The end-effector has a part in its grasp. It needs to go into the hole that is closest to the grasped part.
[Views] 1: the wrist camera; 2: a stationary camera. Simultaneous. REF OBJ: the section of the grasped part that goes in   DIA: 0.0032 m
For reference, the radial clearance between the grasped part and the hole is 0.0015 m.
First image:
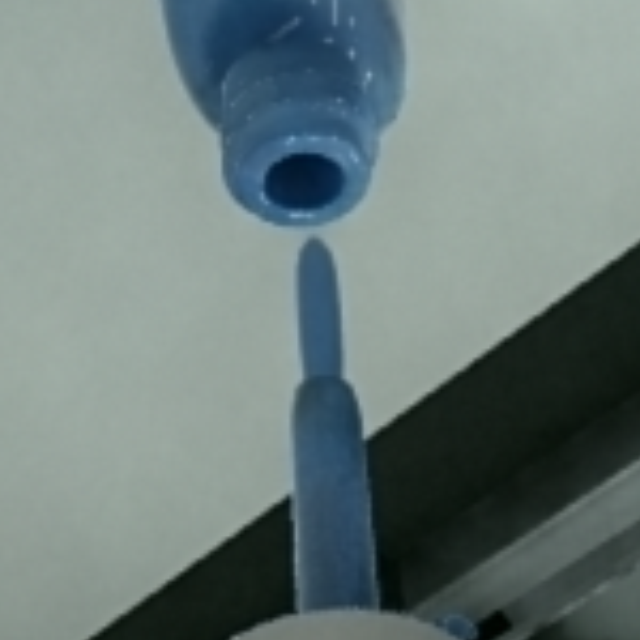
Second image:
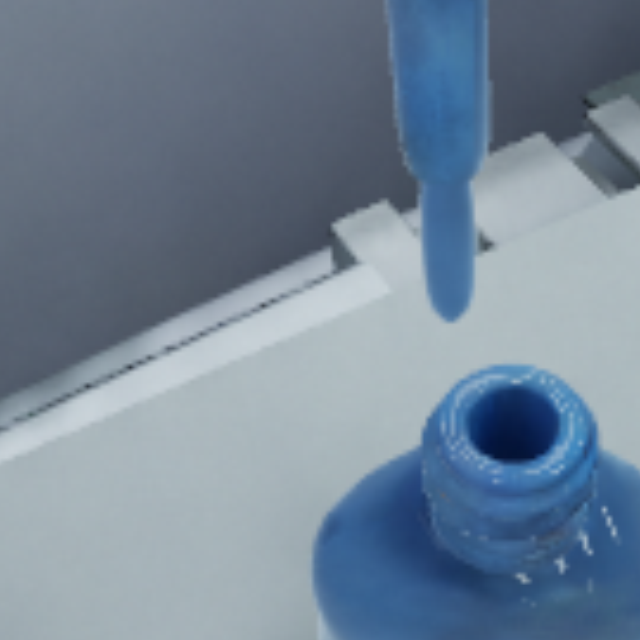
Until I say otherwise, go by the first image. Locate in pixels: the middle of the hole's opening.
(303, 183)
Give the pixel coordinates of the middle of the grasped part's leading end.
(314, 242)
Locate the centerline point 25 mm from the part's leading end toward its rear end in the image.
(334, 547)
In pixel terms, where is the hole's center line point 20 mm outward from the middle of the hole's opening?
(327, 388)
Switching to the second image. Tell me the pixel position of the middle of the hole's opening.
(512, 422)
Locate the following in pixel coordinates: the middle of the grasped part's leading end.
(450, 313)
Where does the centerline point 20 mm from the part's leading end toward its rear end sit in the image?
(440, 67)
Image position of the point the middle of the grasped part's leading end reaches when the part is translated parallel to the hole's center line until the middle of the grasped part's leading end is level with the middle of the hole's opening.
(453, 410)
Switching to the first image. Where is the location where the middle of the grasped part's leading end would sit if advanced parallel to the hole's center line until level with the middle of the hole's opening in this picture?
(302, 144)
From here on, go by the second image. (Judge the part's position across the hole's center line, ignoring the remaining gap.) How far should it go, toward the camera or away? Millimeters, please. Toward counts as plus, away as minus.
+1.0 mm
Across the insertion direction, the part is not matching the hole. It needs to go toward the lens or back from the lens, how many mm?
Toward the lens, 1.0 mm.
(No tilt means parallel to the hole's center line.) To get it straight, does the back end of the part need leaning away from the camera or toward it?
Away from the camera
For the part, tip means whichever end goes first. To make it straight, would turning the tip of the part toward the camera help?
Yes
